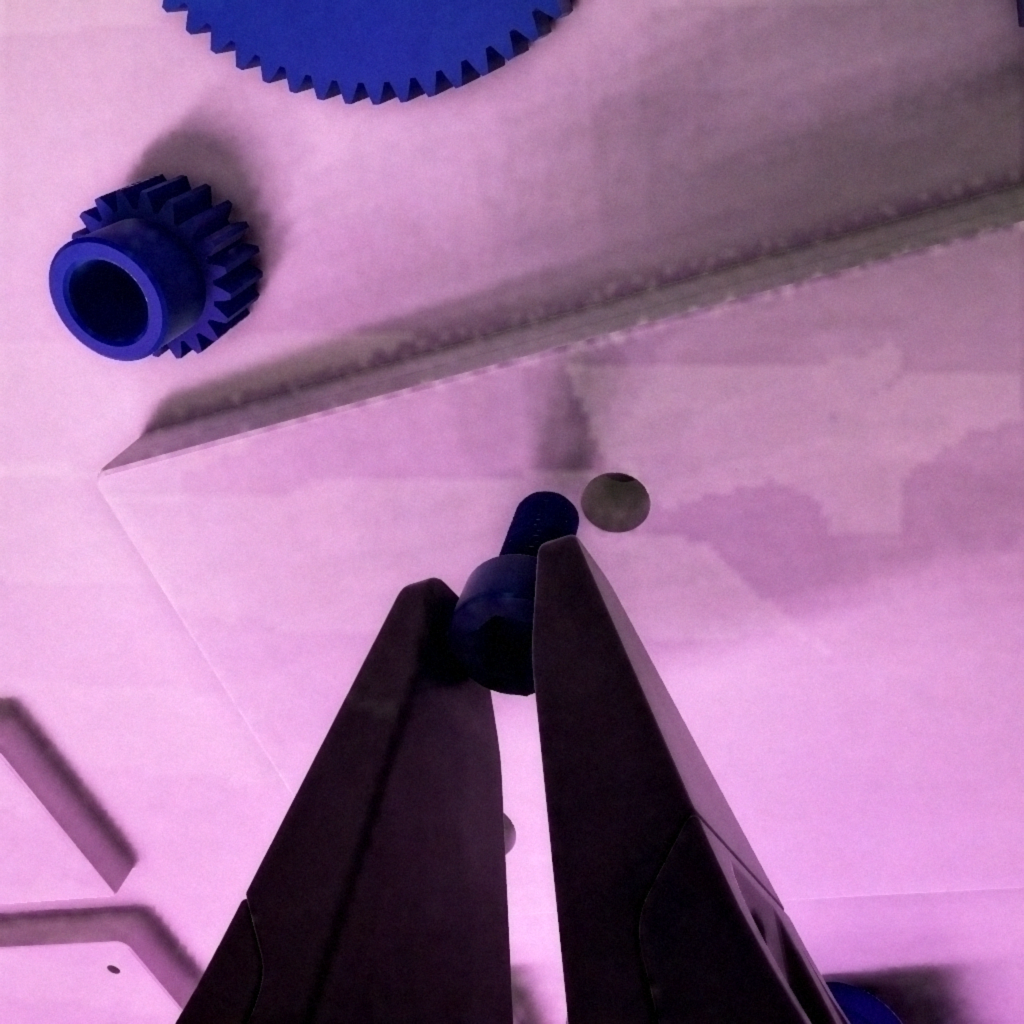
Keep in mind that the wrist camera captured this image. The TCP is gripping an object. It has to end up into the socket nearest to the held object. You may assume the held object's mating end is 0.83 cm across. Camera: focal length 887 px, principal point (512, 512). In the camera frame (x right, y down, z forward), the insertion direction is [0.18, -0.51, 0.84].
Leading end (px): (547, 518)
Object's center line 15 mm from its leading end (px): (527, 577)
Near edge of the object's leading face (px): (553, 489)
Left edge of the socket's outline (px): (582, 495)
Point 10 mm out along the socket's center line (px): (608, 544)
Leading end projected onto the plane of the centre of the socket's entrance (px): (553, 497)
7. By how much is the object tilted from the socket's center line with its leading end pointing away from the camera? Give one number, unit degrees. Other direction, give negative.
4
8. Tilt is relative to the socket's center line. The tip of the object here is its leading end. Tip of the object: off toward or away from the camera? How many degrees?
Away, 4°
